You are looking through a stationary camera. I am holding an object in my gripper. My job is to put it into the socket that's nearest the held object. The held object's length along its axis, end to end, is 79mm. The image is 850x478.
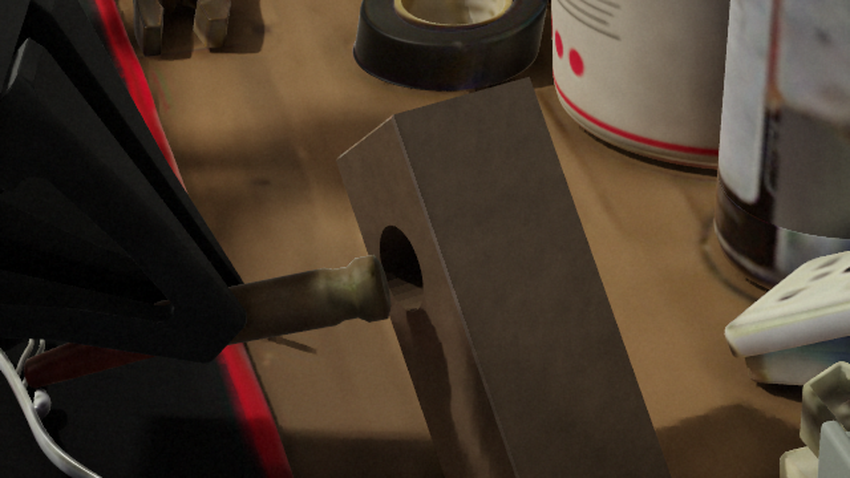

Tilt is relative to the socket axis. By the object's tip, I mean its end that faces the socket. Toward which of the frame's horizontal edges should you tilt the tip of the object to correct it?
Toward the top edge
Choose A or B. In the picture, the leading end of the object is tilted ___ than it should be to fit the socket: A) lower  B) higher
A
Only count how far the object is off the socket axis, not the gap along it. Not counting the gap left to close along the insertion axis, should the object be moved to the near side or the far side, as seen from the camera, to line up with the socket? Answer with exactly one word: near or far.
far
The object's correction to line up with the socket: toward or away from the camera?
Away
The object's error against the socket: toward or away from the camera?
Toward
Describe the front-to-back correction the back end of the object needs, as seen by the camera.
Leaning toward the camera
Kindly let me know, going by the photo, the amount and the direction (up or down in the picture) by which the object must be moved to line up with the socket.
Up, 2.5 mm
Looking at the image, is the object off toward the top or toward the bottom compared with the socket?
It's off toward the bottom of the image.
